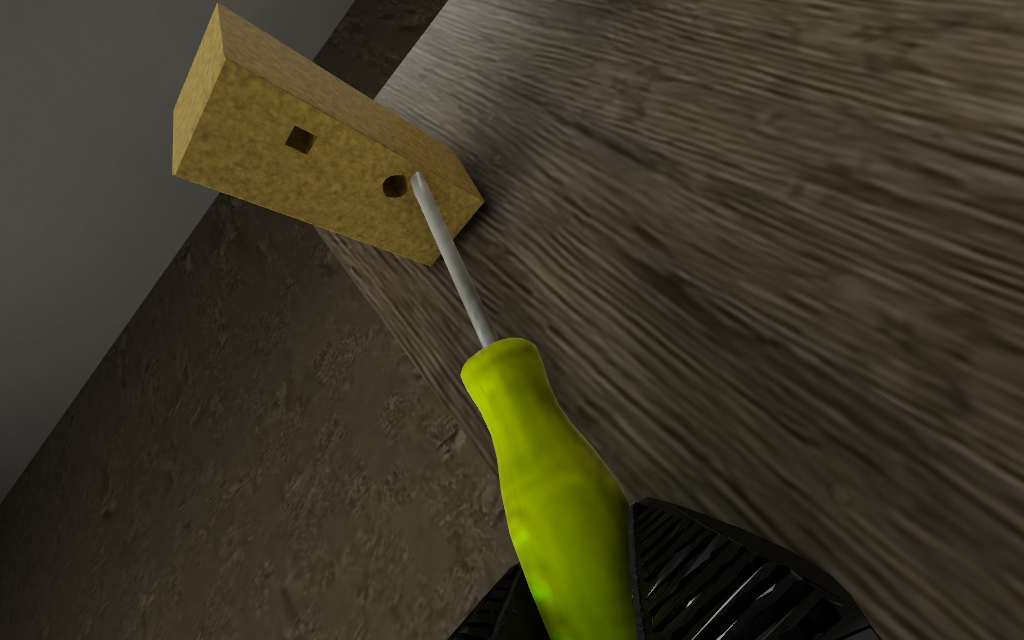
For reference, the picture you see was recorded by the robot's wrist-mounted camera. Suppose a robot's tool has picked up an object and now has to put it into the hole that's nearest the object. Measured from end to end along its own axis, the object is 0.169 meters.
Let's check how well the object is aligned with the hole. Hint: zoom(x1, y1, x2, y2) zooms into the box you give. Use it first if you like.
zoom(340, 110, 490, 260)
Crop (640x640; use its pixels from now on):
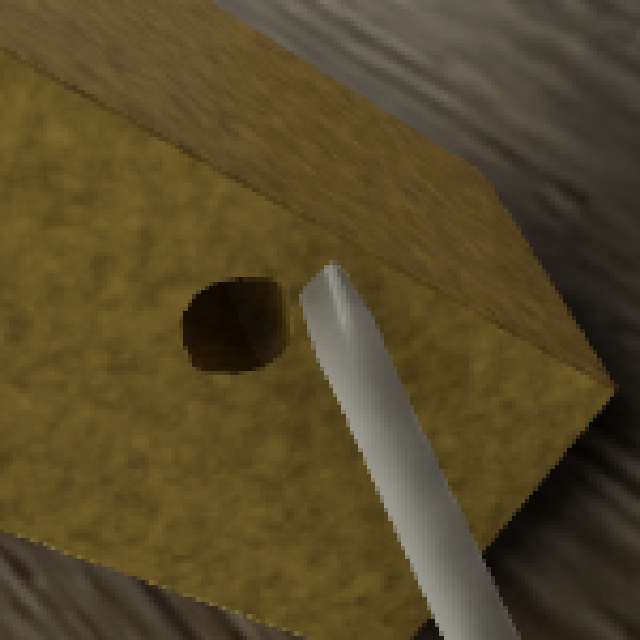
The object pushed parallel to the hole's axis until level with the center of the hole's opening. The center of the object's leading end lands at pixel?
(305, 253)
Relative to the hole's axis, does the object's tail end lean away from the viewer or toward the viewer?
Away
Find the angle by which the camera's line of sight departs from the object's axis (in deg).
42
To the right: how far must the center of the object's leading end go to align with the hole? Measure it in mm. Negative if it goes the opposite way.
-7.7
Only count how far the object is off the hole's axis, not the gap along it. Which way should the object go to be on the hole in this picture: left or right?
left
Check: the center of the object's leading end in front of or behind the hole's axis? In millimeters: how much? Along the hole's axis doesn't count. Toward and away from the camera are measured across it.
3.9 mm in front
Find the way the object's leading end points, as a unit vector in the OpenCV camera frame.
[-0.40, -0.80, 0.45]
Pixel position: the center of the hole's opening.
(238, 326)
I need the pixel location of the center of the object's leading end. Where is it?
(318, 279)
